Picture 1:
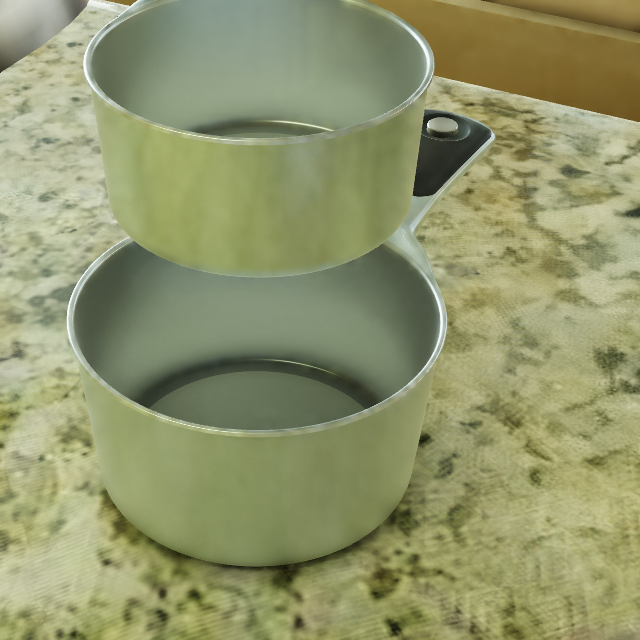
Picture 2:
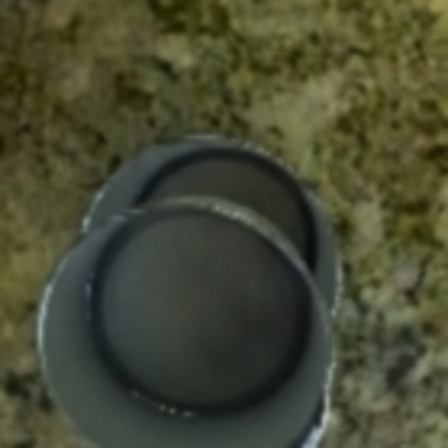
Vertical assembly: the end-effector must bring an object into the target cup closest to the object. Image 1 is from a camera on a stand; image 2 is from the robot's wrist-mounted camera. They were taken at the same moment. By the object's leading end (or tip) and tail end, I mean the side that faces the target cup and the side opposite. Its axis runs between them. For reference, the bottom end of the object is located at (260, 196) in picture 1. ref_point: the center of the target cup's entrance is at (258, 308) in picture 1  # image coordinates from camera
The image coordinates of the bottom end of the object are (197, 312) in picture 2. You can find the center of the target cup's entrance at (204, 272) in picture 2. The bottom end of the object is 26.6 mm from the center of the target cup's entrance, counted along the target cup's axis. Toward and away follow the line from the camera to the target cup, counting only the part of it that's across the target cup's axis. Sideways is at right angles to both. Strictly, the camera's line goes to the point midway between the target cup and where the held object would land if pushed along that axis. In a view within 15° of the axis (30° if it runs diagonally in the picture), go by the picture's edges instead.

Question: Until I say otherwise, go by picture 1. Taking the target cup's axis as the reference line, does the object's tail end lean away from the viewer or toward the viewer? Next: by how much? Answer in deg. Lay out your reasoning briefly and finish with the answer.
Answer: Leading end at (260, 196)
30 mm back along its center line: (259, 73)
If it were straight, that would be at (261, 74)
The difference has a component of 0.6 px away from the viewer
At about 2.21 px/mm, that's 0.6 / 2.21 = 0.3 mm
Its tail end leans asin(0.3 / 30) = 1° that way, so its leading end points toward the viewer
Final answer: away, 1 degree
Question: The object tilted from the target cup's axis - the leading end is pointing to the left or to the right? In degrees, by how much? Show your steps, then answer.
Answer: Leading end at (260, 196)
30 mm back along its center line: (259, 73)
If it were straight, that would be at (261, 74)
The difference has a component of 1.8 px to the left
At about 4.79 px/mm, that's 1.8 / 4.79 = 0.4 mm
Its tail end leans asin(0.4 / 30) = 1° that way, so its leading end points to the right
Final answer: right, 1 degree
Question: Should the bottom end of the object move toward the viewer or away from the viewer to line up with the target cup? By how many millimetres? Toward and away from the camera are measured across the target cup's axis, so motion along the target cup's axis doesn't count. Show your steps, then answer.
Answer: Picture 1: leading end at (260, 196), target cup at (258, 308)
Picture 2: leading end at (197, 312), target cup at (204, 272)
Let g be the gap along the axis, d the offset away from picture 1's camera, and s the offset to the right in picture 1
s ≈ 0.4 mm
In picture 1 it looks 24.8 mm out along the axis: 0.81 g + 0.59 d = 24.8
In picture 2 it looks 3.9 mm across the axis (right is positive): 0.76 d - 0.66 s = 3.9
Solving: g = 26.6 mm, d = 5.5 mm
Final answer: toward, 5.5 mm
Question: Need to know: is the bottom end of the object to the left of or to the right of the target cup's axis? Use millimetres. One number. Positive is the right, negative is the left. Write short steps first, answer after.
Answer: Leading end at (260, 196), target cup at (258, 308)
Gap along the axis ≈ 26.6 mm
Pushed straight in, it lands at (260, 294)
Its miss has a component of 1.9 px to the right
Scale that way ≈ 4.34 px/mm
Offset = 1.9 / 4.34 = 0.4 mm
Final answer: 0.4
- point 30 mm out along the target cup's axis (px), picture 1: (258, 197)
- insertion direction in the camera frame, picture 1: [-0.03, 0.80, 0.60]
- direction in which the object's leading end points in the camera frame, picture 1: [-0.02, 0.81, 0.59]
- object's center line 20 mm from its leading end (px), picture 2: (188, 334)
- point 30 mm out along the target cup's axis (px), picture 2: (190, 296)
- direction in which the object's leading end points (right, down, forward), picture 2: [0.02, -0.27, 0.96]
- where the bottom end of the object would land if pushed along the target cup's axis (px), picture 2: (209, 288)
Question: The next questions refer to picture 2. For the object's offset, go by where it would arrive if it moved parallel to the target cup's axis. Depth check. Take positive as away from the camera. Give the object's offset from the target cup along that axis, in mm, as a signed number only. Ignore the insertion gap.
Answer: +4.1
